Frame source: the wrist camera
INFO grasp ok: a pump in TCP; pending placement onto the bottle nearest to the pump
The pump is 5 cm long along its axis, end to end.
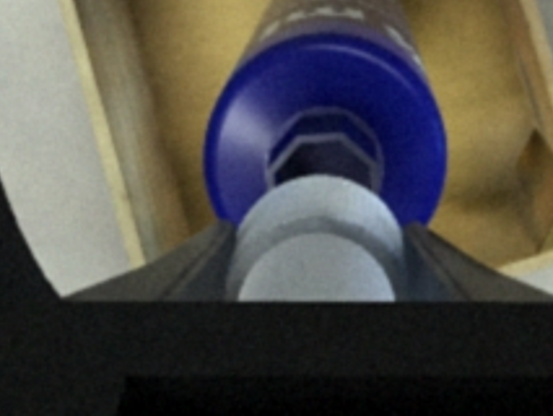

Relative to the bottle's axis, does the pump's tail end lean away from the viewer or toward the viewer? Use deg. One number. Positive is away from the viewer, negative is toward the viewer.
-1
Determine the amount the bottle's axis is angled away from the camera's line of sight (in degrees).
18
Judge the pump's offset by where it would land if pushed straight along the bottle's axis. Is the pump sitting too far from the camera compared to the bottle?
Yes
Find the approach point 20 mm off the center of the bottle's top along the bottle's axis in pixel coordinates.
[320, 232]
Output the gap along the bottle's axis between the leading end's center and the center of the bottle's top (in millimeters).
28.0
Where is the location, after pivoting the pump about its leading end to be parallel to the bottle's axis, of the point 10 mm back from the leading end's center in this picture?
[317, 295]
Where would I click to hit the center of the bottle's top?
[322, 191]
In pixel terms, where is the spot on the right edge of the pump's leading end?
[407, 271]
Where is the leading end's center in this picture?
[318, 266]
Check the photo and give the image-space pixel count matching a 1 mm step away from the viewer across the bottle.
5.6
